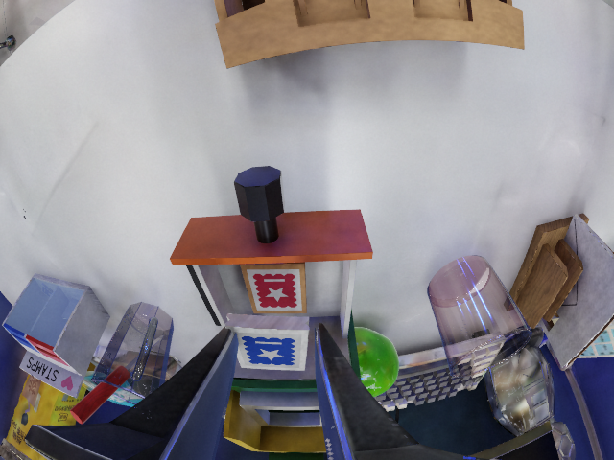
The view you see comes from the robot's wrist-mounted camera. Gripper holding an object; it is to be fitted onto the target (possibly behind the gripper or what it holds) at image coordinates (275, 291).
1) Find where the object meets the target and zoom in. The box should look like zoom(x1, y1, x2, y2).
zoom(180, 220, 350, 390)
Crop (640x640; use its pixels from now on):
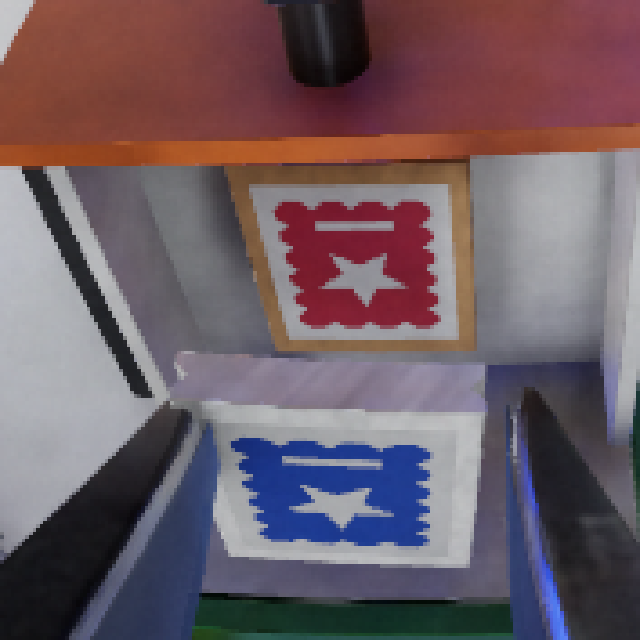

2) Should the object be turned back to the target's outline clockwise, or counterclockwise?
counterclockwise

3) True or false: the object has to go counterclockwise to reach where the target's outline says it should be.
True.

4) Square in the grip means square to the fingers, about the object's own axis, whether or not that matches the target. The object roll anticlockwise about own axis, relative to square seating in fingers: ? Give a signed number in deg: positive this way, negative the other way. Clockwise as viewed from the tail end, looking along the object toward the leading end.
-1

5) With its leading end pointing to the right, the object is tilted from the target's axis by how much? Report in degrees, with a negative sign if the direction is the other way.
0

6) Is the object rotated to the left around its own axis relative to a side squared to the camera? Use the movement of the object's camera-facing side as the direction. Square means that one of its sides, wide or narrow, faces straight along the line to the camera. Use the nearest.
yes

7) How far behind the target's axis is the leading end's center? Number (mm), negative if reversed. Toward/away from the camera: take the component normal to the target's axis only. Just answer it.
-4.8

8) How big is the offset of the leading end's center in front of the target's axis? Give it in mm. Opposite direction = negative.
4.8

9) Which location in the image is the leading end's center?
[340, 453]

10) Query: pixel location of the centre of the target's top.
[359, 269]

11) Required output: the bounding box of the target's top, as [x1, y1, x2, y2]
[222, 163, 473, 353]

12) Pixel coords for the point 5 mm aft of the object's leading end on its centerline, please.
[338, 491]

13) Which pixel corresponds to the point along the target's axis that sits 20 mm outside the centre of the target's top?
[348, 389]

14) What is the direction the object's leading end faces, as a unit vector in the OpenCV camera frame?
[-0.02, -0.63, 0.78]

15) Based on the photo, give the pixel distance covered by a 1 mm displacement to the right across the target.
7.1

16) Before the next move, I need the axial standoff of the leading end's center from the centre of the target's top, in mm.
32.2

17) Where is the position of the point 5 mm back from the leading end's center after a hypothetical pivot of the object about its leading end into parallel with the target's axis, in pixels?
[337, 490]

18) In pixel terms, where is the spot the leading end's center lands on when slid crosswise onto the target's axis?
[342, 472]

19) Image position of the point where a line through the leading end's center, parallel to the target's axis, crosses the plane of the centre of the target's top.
[358, 247]
